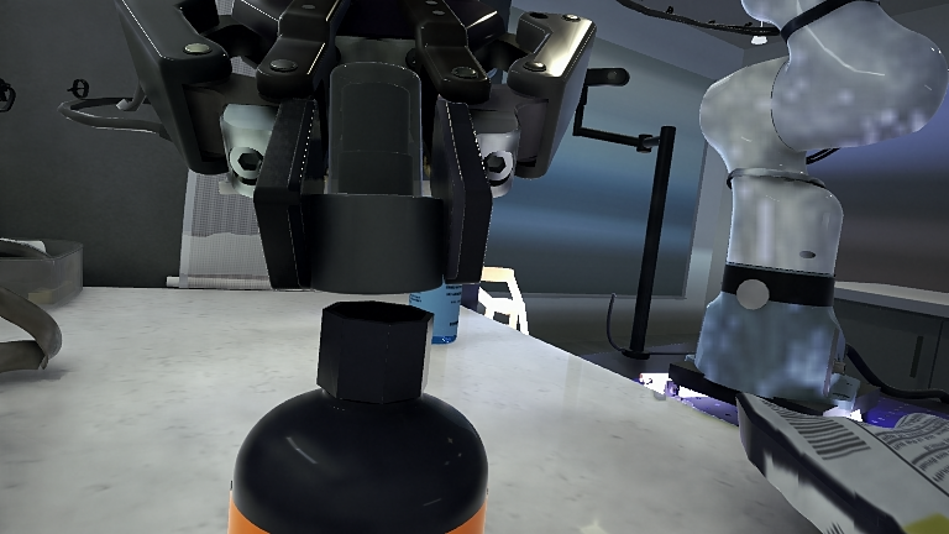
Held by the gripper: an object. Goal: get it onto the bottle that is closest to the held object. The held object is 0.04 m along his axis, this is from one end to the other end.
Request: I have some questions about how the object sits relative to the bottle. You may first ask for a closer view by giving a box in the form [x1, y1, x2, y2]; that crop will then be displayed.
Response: [140, 40, 540, 440]
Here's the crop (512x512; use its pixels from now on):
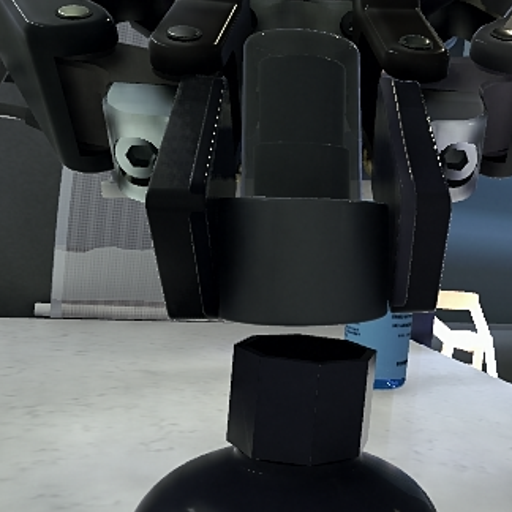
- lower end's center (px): (302, 314)
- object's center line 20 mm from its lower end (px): (302, 182)
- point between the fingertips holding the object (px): (303, 267)
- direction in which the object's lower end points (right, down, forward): [-0.02, 1.00, 0.10]
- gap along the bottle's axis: 4.1 mm
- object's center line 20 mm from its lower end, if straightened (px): (314, 182)
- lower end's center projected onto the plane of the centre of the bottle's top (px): (300, 340)
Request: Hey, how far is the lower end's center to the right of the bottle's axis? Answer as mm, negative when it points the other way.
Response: -1.1
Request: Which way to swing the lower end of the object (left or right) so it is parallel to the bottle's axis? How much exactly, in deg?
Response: 5 degrees left
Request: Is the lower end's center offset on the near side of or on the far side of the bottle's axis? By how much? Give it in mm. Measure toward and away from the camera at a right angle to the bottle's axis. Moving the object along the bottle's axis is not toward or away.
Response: 4.5 mm to the far side
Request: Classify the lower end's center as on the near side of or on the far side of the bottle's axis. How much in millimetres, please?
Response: 4.5 mm to the far side
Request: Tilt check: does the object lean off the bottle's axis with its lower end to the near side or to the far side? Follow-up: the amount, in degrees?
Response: 1 degree to the near side
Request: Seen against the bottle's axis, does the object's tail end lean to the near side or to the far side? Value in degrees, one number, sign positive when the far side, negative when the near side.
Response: 1
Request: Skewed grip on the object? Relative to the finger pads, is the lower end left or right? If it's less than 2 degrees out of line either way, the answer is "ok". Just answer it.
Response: ok
